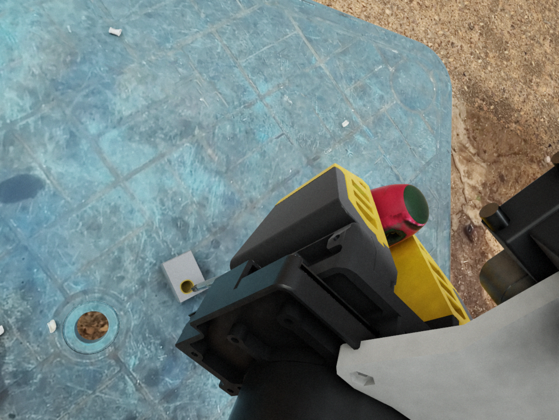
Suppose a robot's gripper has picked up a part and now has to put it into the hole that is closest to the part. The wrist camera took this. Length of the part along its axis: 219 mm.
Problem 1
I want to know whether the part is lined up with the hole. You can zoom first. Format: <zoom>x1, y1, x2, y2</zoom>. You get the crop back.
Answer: <zoom>160, 240, 260, 340</zoom>
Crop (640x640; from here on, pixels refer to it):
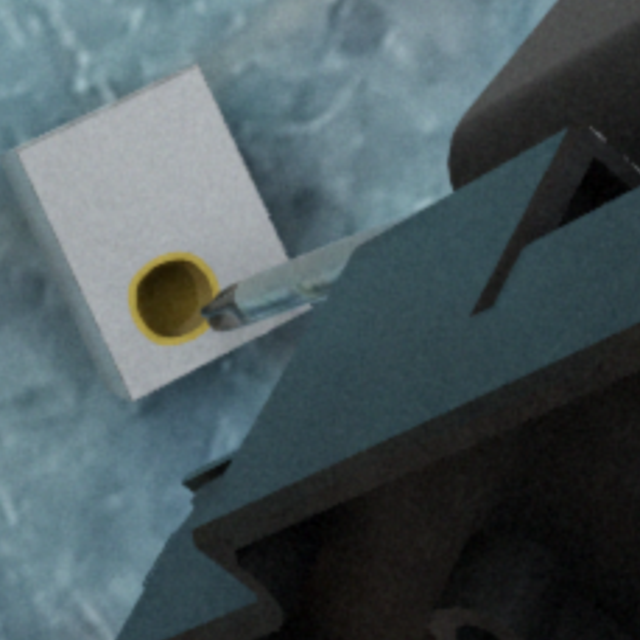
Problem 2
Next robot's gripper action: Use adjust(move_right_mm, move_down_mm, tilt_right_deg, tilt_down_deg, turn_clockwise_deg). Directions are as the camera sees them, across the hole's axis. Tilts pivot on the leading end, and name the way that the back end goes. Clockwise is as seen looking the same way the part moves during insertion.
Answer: adjust(-2.4, -2.0, -17, 11, 0)
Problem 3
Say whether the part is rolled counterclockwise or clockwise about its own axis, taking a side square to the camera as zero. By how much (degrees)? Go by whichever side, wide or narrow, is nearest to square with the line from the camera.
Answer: Counterclockwise, 20 degrees
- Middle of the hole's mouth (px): [174, 298]
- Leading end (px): [208, 316]
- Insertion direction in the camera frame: [-0.36, 0.16, 0.92]
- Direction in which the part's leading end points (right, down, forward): [-0.61, 0.32, 0.73]
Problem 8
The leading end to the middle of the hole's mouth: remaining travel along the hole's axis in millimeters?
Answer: Unclear when looking along the axis: probably 0 to 31 mm. A side view would help.
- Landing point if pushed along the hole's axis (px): [191, 313]
